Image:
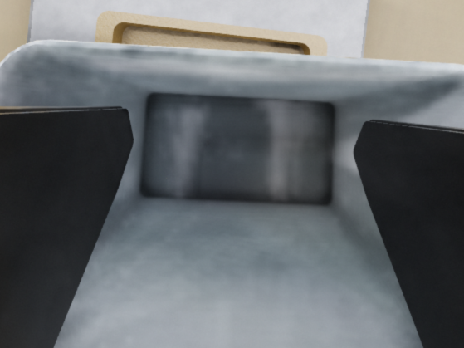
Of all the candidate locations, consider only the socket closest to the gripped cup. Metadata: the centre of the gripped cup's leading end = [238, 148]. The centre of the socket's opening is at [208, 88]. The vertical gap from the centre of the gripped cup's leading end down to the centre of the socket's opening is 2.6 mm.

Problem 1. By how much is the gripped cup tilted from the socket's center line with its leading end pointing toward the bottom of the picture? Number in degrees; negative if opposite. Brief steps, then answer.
Leading end at [238, 148]
50 mm back along its center line: [242, 170]
If it were straight, that would be at [243, 189]
The difference has a component of 19.0 px toward the top of the picture
At about 3.43 px/mm, that's 19.0 / 3.43 = 5.5 mm
Its back end leans asin(5.5 / 50) = 6° that way, so its leading end points toward the bottom of the picture
Answer: 6
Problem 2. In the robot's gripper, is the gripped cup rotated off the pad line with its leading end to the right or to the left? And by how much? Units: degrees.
0 degrees
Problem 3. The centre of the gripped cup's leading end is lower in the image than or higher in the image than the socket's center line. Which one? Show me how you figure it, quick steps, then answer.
Leading end at [238, 148], socket at [208, 88]
Gap along the axis ≈ 2.6 mm
Pushed straight in, it lands at [238, 146]
Its miss has a component of 58.8 px toward the bottom of the picture
Scale that way ≈ 2.27 px/mm
Offset = 58.8 / 2.27 = 25.9 mm
Answer: lower
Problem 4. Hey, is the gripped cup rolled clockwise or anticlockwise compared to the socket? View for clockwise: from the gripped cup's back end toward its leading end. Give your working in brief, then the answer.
Across its leading end, its midline runs from [143, 143] to [332, 153]
Matched to the socket, that would run from [144, 138] to [331, 158]
So it's rolled about 3° anticlockwise
Answer: anticlockwise
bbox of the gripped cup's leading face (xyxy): [139, 92, 333, 204]
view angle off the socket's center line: 5 degrees
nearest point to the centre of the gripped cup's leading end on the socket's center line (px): [207, 88]
